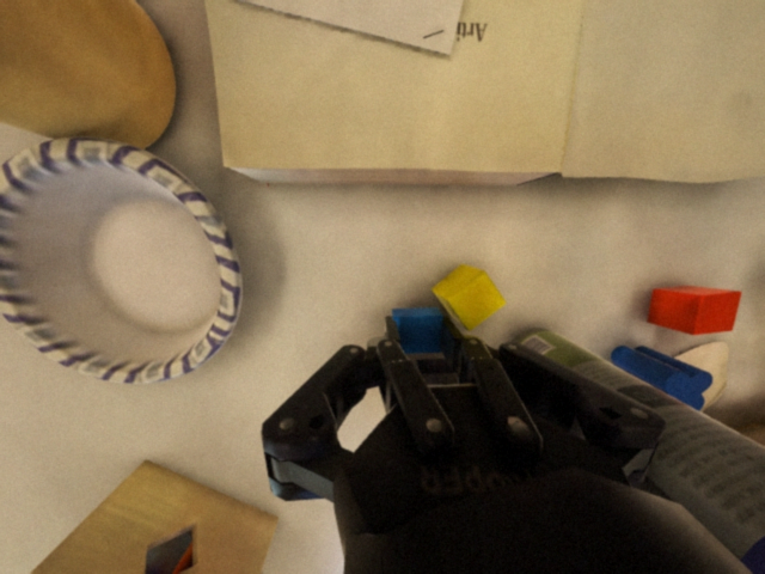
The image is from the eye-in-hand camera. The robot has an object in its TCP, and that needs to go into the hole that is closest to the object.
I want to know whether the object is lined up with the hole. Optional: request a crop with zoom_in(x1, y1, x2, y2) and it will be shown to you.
zoom_in(350, 220, 560, 430)
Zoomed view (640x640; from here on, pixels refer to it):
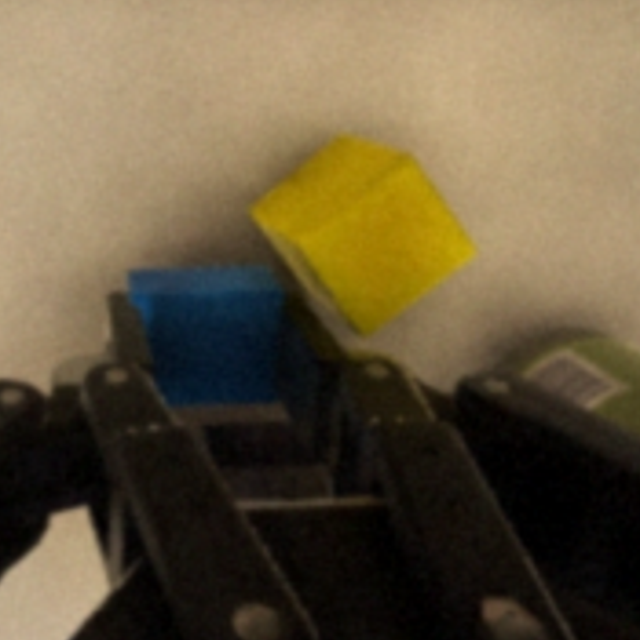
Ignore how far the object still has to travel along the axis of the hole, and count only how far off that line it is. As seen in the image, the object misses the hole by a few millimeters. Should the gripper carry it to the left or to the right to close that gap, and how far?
To the right, 21.0 mm
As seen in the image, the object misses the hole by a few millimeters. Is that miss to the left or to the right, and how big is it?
To the left, 21.0 mm
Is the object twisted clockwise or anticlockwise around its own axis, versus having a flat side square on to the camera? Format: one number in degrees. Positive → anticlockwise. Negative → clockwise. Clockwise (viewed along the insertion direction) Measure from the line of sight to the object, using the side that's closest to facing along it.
9
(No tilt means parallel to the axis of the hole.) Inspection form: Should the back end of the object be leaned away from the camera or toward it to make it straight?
The back end should be leaned 4° away from the camera.
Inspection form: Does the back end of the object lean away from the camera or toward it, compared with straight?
The back end leans 4° toward the camera.
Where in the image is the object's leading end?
x=200, y=389
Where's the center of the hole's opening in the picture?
x=287, y=442
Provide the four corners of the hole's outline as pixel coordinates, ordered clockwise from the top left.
x=201, y=424, x=350, y=418, x=382, y=462, x=216, y=469
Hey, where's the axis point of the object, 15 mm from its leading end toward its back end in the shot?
x=201, y=334
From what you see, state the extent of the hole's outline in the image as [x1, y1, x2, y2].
[201, 418, 382, 469]
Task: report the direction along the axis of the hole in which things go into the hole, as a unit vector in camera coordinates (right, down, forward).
[0.03, 0.98, 0.22]
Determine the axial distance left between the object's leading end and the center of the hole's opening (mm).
11.5
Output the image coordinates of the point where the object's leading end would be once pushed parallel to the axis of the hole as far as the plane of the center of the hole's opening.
x=200, y=431
